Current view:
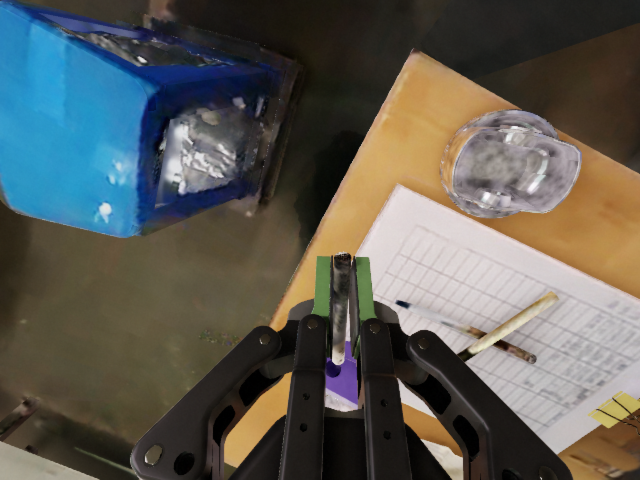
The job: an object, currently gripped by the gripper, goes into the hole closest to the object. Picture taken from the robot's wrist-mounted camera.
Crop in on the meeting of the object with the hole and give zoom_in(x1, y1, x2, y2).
zoom_in(310, 310, 410, 410)
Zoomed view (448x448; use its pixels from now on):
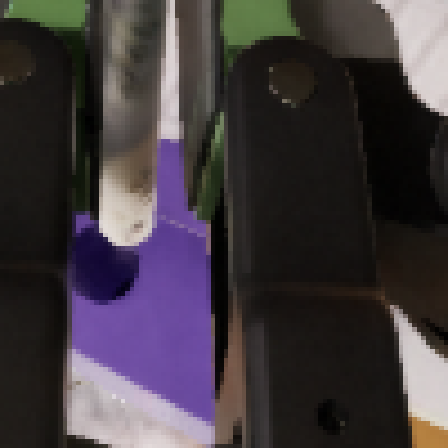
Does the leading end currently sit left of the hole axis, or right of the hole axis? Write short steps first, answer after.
Leading end at (125, 219), hole at (102, 262)
Gap along the axis ≈ 12.5 mm
Pushed straight in, it lands at (139, 239)
Its miss has a component of 38.0 px right
Scale that way ≈ 5.86 px/mm
Offset = 38.0 / 5.86 = 6.5 mm
So: right
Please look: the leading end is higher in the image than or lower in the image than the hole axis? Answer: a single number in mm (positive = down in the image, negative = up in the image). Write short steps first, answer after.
Leading end at (125, 219), hole at (102, 262)
Gap along the axis ≈ 12.5 mm
Pushed straight in, it lands at (139, 239)
Its miss has a component of 20.7 px up in the image
Scale that way ≈ 6.28 px/mm
Offset = 20.7 / 6.28 = 3.3 mm
So: -3.3
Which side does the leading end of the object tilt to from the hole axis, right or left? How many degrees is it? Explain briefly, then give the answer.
Leading end at (125, 219)
50 mm back along its center line: (133, 32)
If it were straight, that would be at (56, 119)
The difference has a component of 75.3 px right
At about 7.32 px/mm, that's 75.3 / 7.32 = 10.3 mm
Its rear end leans asin(10.3 / 50) = 12° that way, so its leading end points left
So: left, 12 degrees
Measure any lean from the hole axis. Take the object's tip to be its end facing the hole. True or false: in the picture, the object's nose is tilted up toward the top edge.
False
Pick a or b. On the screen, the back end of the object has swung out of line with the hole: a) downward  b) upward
b
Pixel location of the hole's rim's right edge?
(139, 260)
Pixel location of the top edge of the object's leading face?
(124, 193)
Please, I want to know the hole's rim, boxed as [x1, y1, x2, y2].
[65, 223, 139, 303]
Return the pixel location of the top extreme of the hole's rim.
(101, 222)
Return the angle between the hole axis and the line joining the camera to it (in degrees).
17 degrees
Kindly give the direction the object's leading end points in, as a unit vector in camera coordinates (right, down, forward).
[0.02, 0.77, 0.64]
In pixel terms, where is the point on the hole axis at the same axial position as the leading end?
(86, 243)
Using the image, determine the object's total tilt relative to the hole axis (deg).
18 degrees
